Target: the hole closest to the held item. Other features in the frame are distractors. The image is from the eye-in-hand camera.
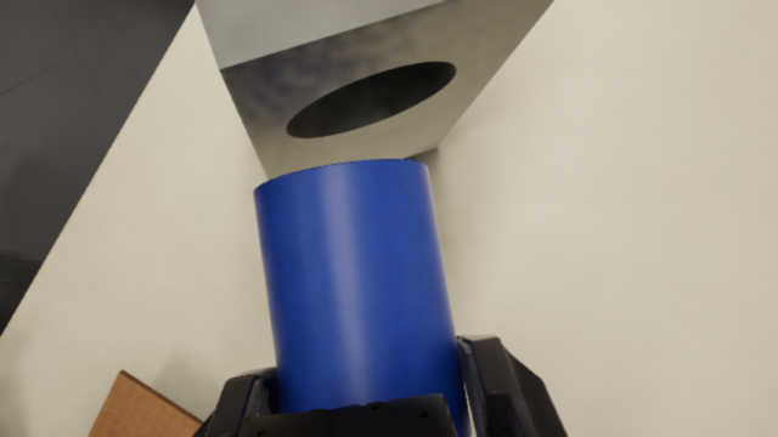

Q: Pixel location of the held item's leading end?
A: (341, 181)
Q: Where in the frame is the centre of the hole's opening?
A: (371, 103)
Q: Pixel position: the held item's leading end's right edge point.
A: (427, 167)
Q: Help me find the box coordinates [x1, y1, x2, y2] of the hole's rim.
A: [286, 61, 456, 138]
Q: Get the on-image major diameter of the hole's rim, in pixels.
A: 182 px
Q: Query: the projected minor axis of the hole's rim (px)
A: 46 px
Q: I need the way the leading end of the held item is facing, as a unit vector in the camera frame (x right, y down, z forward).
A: [-0.16, -0.98, 0.12]
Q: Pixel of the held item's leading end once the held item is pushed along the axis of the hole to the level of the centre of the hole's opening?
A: (318, 118)
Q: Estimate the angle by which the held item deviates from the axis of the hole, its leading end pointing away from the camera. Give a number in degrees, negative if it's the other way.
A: 3
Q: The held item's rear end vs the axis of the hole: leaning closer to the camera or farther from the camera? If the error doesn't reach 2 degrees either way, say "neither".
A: closer
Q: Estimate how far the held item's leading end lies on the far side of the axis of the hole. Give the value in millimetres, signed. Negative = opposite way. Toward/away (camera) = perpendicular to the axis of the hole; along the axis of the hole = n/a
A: -4.5
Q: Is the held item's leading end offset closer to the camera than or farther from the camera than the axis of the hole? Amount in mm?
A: closer, 4.5 mm
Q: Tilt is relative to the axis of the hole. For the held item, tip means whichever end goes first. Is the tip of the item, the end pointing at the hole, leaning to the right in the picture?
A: Yes
